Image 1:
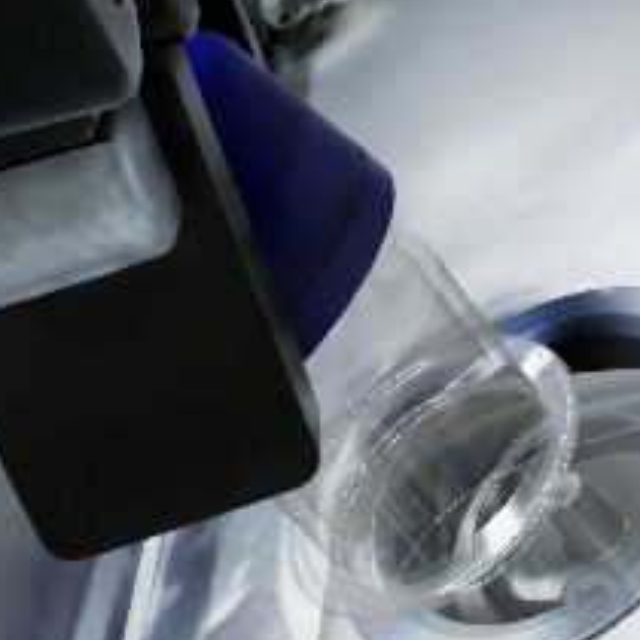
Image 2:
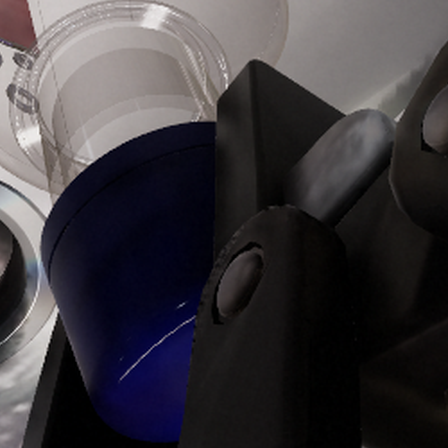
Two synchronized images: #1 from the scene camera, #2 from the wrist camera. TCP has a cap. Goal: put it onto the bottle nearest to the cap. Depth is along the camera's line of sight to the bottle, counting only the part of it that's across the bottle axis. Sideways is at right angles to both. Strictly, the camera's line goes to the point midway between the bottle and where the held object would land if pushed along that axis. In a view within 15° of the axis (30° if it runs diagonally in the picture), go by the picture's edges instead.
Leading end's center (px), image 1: (272, 301)
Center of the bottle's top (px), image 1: (317, 331)
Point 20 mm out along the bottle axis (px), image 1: (187, 179)
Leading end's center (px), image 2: (167, 218)
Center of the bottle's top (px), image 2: (154, 184)
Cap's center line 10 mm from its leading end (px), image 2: (198, 280)
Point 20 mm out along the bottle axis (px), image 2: (193, 290)
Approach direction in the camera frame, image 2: [-0.30, -0.51, 0.80]
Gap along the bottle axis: 4 mm
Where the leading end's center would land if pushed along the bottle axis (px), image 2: (160, 197)
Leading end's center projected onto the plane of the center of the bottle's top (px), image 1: (298, 331)
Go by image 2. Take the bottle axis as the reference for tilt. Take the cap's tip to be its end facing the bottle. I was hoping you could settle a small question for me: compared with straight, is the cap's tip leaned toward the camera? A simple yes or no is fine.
Yes
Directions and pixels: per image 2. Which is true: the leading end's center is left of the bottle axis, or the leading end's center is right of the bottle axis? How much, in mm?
0 mm
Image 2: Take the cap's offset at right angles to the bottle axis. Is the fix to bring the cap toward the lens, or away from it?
Toward the lens, 2 mm.
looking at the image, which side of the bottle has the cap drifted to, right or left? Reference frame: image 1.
left
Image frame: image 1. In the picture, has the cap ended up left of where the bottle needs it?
Yes
